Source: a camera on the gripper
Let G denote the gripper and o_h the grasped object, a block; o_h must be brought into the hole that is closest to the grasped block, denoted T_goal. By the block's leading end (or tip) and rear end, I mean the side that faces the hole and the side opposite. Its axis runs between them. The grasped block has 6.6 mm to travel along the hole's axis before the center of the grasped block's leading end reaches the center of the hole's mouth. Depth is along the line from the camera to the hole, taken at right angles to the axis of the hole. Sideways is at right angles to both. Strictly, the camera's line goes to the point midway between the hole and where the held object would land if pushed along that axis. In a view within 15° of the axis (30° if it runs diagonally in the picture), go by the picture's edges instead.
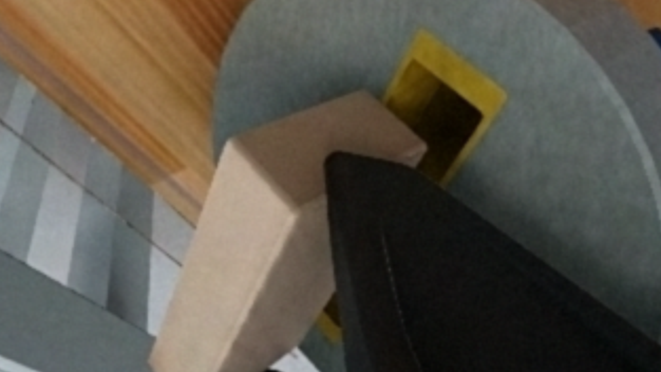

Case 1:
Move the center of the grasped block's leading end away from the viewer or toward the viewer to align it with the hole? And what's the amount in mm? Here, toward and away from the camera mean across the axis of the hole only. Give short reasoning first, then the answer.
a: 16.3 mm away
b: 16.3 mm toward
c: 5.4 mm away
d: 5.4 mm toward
Leading end at (329, 234), hole at (370, 212)
Gap along the axis ≈ 6.6 mm
Pushed straight in, it lands at (352, 220)
Its miss has a component of 20.1 px away from the viewer
Scale that way ≈ 3.72 px/mm
Offset = 20.1 / 3.72 = 5.4 mm
Final answer: d
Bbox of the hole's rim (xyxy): [293, 56, 486, 329]
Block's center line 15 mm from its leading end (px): (268, 270)
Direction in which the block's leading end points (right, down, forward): [0.70, -0.25, 0.67]
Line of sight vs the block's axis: 50°
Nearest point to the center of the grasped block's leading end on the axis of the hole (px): (347, 225)
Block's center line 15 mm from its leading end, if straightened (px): (268, 269)
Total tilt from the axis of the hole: 0°
